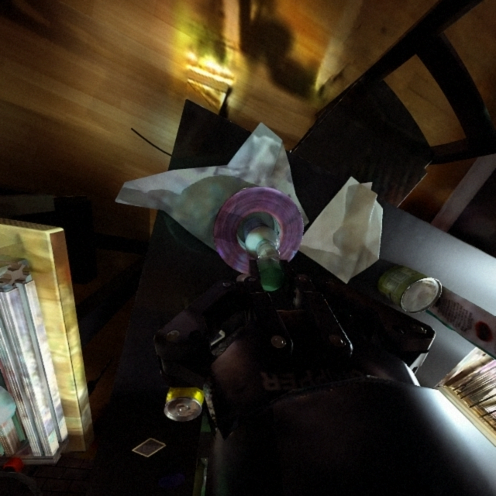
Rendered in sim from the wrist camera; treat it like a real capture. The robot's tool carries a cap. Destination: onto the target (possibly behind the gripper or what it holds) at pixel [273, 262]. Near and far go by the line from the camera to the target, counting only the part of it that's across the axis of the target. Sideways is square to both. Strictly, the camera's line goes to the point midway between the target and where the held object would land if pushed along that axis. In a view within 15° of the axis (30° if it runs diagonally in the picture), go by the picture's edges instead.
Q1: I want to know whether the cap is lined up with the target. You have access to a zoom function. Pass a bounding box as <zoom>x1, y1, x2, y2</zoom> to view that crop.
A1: <zoom>220, 210, 320, 310</zoom>
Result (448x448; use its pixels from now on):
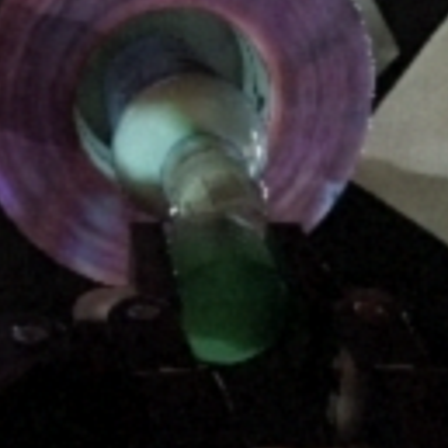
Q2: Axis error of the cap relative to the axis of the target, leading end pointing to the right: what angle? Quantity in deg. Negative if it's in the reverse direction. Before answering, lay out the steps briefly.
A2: Leading end at (210,261)
20 mm back along its center line: (226,306)
If it were straight, that would be at (228,304)
The difference has a component of 2.9 px to the left
At about 4.94 px/mm, that's 2.9 / 4.94 = 0.6 mm
Its tail end leans asin(0.6 / 20) = 2° that way, so its leading end points to the right
Final answer: 2
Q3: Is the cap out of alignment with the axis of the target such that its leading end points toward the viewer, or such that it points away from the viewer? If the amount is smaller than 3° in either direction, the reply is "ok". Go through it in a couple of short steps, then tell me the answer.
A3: Leading end at (210,261)
20 mm back along its center line: (226,306)
If it were straight, that would be at (228,304)
The difference has a component of 0.1 px away from the viewer
At about 4.3 px/mm, that's 0.1 / 4.3 = 0.0 mm
Its tail end leans asin(0.0 / 20) = 0° that way
Final answer: ok
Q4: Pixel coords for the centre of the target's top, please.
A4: (237,236)
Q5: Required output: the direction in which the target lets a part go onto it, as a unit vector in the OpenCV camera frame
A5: [-0.08, -0.33, 0.94]
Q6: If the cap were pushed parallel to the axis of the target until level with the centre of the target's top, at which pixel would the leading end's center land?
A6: (204,246)
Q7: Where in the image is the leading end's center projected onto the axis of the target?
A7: (244,250)
